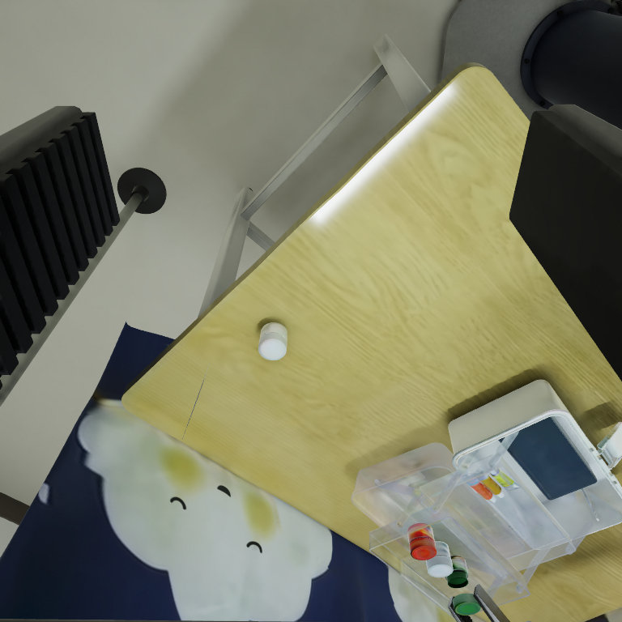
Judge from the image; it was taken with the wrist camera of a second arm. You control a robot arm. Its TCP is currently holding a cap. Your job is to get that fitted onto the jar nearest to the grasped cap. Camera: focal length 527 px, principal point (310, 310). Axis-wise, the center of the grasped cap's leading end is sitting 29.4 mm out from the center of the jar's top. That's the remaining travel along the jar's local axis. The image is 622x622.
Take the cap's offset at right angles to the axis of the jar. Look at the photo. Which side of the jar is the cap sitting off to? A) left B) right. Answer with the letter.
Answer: B

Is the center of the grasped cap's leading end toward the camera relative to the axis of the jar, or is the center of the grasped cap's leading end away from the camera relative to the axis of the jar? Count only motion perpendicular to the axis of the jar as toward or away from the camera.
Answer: Toward

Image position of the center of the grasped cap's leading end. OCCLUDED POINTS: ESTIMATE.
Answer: (465, 599)

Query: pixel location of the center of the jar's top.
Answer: (458, 583)

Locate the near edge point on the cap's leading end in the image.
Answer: (464, 593)

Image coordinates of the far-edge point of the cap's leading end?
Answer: (467, 606)

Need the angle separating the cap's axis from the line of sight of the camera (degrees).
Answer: 63.4°

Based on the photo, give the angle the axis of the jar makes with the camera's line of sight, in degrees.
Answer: 62.8°

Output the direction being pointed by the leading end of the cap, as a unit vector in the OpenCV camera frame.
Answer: [0.02, -0.56, 0.83]

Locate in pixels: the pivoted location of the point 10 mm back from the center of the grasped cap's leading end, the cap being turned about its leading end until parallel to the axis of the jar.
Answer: (467, 607)
